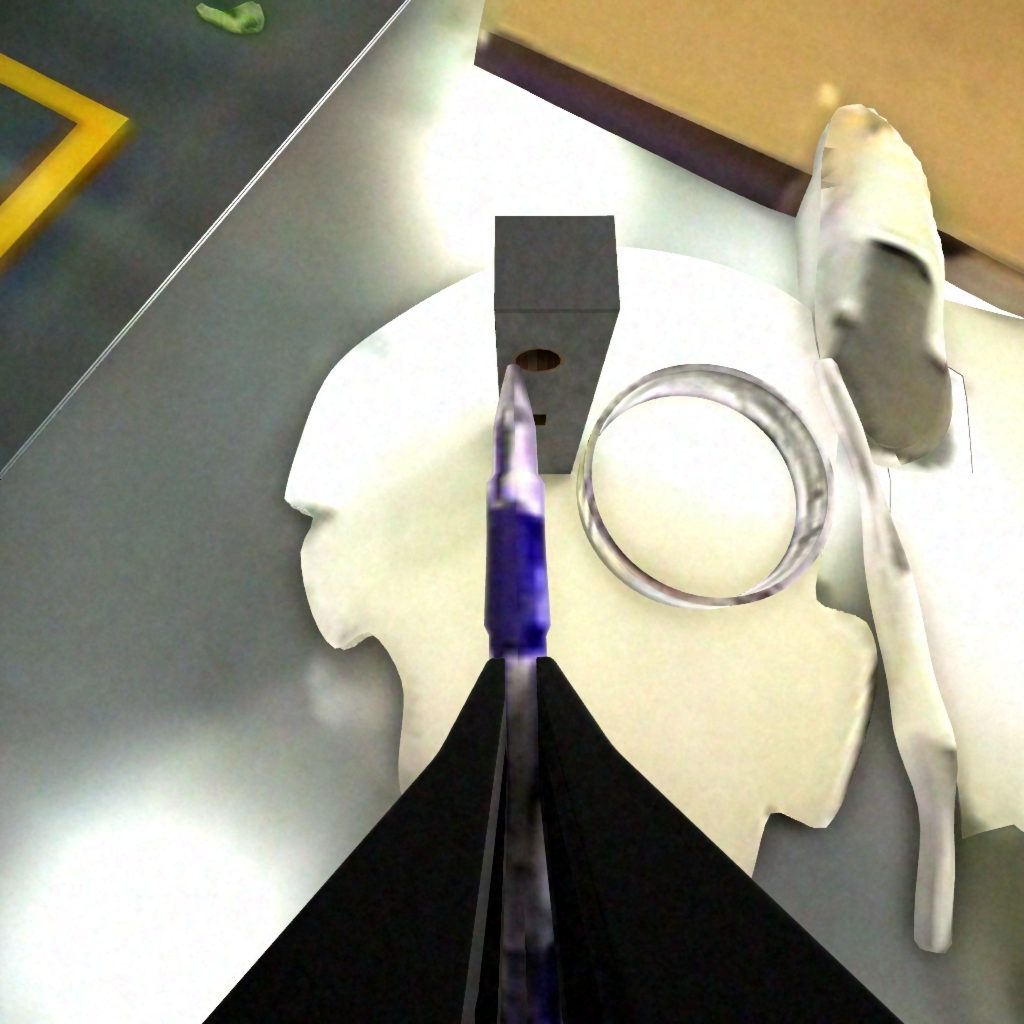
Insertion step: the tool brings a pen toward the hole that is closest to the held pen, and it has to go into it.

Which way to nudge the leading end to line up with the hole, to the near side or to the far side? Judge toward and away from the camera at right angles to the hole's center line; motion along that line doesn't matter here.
far side

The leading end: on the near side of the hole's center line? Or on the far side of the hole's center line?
near side

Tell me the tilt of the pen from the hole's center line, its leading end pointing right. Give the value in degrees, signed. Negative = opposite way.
-1

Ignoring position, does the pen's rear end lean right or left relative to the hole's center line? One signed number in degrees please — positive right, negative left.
1

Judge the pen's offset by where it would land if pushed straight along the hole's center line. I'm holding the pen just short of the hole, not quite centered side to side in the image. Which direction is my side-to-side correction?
Rightward.

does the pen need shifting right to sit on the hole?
yes

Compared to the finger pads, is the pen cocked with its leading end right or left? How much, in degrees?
0°
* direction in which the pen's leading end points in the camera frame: [-0.02, -0.98, 0.18]
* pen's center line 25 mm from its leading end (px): (515, 479)
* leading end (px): (513, 366)

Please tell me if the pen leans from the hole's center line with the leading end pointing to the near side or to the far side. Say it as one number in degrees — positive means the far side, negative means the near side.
-6
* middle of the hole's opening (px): (538, 361)
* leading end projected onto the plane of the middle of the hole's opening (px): (513, 352)
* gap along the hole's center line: 3.5 mm
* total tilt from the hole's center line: 6°
